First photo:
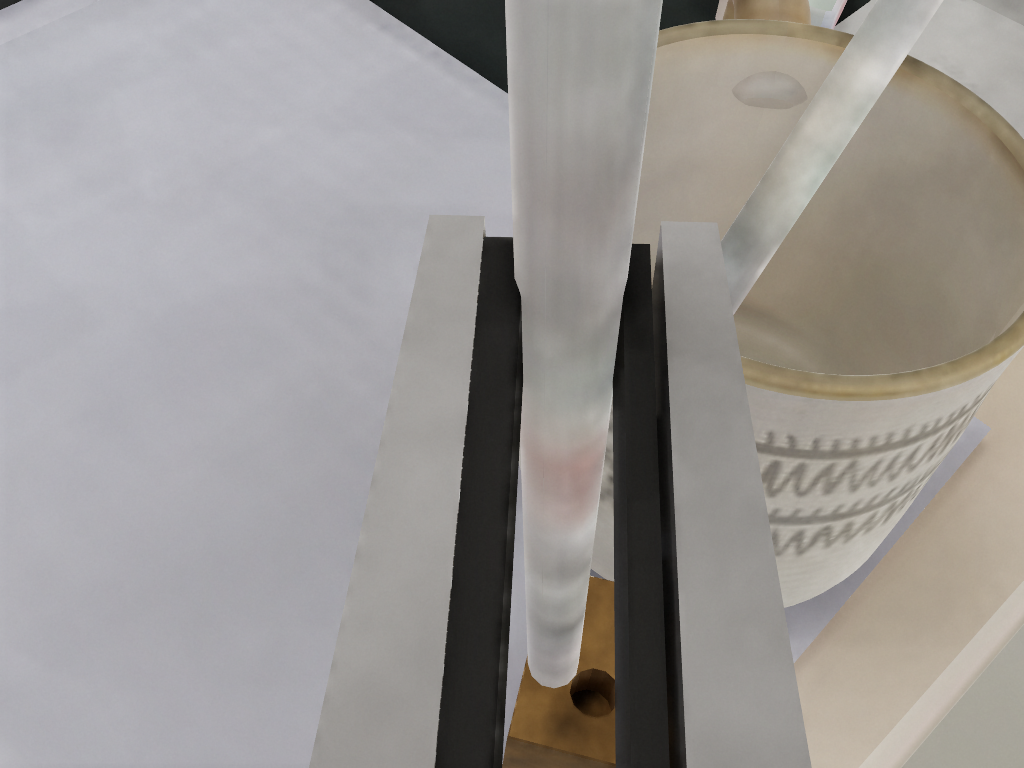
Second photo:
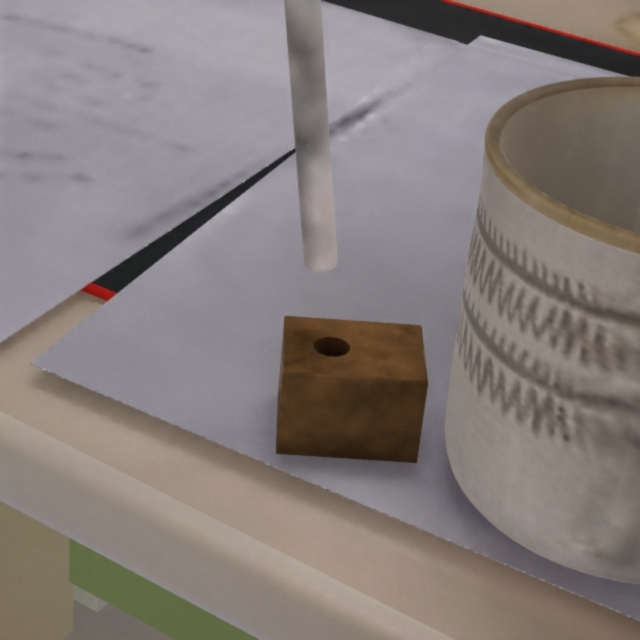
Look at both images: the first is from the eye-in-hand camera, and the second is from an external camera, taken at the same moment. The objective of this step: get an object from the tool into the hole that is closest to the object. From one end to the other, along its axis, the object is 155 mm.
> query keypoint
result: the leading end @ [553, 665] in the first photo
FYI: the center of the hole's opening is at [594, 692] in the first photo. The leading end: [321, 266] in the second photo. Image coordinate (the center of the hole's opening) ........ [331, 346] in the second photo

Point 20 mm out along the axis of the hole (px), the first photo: [610, 646]
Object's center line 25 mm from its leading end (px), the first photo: [555, 618]
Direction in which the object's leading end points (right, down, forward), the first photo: [0.02, 0.48, 0.87]
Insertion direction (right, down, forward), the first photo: [-0.06, 0.59, 0.80]
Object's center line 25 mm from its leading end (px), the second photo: [314, 166]
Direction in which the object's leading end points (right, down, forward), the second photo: [0.06, 0.88, 0.47]
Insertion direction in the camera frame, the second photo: [-0.08, 0.85, 0.51]
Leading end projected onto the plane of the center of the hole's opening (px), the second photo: [315, 327]
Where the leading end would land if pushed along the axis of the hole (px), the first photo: [544, 702]

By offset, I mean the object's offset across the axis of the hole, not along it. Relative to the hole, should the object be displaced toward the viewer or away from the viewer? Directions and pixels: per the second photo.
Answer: Toward the viewer

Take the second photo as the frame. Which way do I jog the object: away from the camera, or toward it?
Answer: toward

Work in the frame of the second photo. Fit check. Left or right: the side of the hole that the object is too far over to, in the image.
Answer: Left

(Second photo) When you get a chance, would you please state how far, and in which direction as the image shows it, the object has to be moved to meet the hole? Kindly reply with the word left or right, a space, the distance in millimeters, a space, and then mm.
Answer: right 4 mm

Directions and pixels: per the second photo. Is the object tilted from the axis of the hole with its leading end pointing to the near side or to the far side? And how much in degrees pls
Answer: 2 degrees to the near side

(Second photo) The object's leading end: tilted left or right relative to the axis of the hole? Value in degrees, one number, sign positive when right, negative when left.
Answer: 9

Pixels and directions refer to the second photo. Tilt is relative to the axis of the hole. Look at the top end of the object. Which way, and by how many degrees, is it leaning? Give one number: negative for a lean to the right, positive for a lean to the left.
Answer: +9°
